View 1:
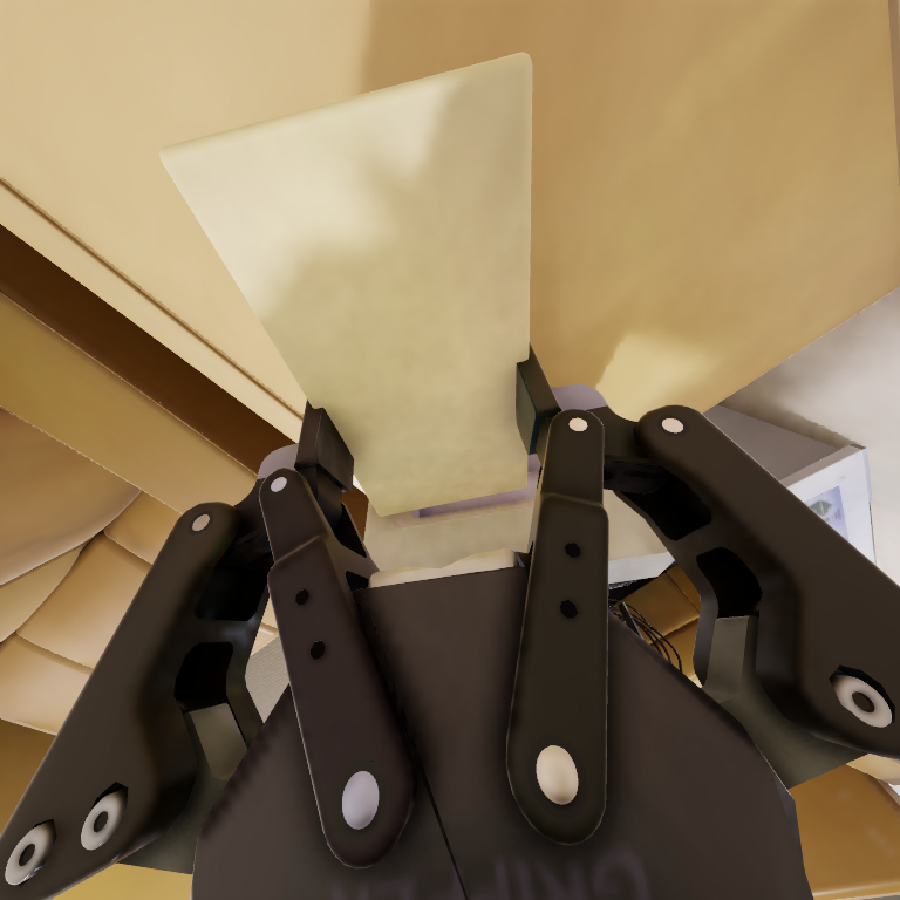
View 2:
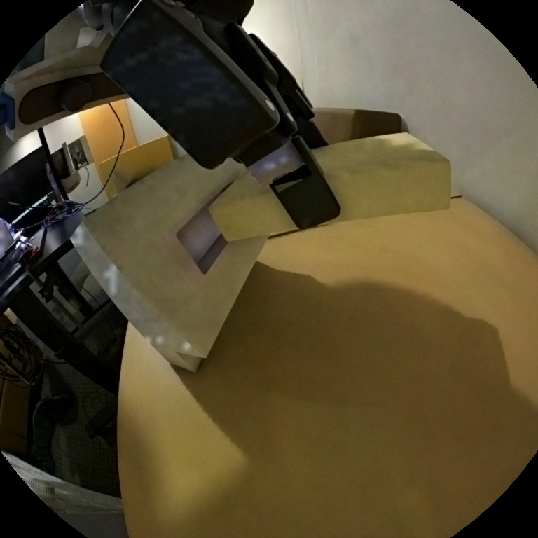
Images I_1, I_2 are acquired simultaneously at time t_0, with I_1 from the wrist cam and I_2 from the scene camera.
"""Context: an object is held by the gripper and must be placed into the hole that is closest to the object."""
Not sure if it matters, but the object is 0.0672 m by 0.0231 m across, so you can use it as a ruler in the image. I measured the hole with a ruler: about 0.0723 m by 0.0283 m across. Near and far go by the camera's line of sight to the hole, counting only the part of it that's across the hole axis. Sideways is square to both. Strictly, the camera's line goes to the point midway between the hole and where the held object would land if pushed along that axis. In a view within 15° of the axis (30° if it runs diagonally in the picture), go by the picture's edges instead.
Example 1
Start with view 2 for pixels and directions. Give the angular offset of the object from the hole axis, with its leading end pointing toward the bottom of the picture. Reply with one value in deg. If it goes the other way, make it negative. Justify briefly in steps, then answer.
Leading end at (239, 198)
50 mm back along its center line: (314, 179)
If it were straight, that would be at (312, 175)
The difference has a component of 4.2 px toward the bottom of the picture
At about 1.78 px/mm, that's 4.2 / 1.78 = 2.4 mm
Its tail end leans asin(2.4 / 50) = 3° that way, so its leading end points toward the top of the picture
=> -3
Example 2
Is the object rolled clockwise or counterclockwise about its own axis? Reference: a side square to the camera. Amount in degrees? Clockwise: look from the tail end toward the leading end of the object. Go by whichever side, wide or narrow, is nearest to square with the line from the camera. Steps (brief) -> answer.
Across its leading end, its midline runs from (231, 182) to (246, 213)
Square to the camera, that would run from (234, 181) to (244, 215)
So it's rolled about 18° counterclockwise
=> 18° counterclockwise
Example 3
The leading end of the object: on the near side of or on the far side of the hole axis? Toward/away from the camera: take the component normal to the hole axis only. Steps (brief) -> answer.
View 2: leading end at (239, 198), hole at (221, 219)
View 1: leading end at (450, 484), hole at (482, 482)
Let g be the gap along the axis, d the offset away from view 2's camera, and s the offset downward in view 2
s ≈ -9.0 mm
In view 2 it looks 15.2 mm out along the axis: 0.78 g + 0.62 d + 0.03 s = 15.2
In view 1 it looks -15.1 mm across the axis (right is positive): -0.98 d + 0.22 s = -15.1
Solving: g = 9.2 mm, d = 13.4 mm
=> Far side
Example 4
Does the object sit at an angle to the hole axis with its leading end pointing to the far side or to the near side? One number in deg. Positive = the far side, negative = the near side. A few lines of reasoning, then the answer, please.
If it were straight, the object would be seen about 58° from end-on
It's seen about 60° from end-on
Its tail end leans 60 - 58 = 2° to the far side, so its leading end points to the near side
=> -2
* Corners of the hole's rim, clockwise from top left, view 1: (411, 473), (545, 450), (565, 494), (411, 519)
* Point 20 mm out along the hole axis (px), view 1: (479, 456)
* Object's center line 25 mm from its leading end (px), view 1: (439, 445)
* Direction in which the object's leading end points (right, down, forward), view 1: [0.18, 0.72, 0.67]
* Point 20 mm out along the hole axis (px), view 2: (247, 211)
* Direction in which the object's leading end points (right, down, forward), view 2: [-0.89, 0.09, 0.44]
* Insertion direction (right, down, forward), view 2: [-0.86, 0.12, 0.49]
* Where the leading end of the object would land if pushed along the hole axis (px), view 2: (228, 202)
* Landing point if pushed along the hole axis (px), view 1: (452, 495)
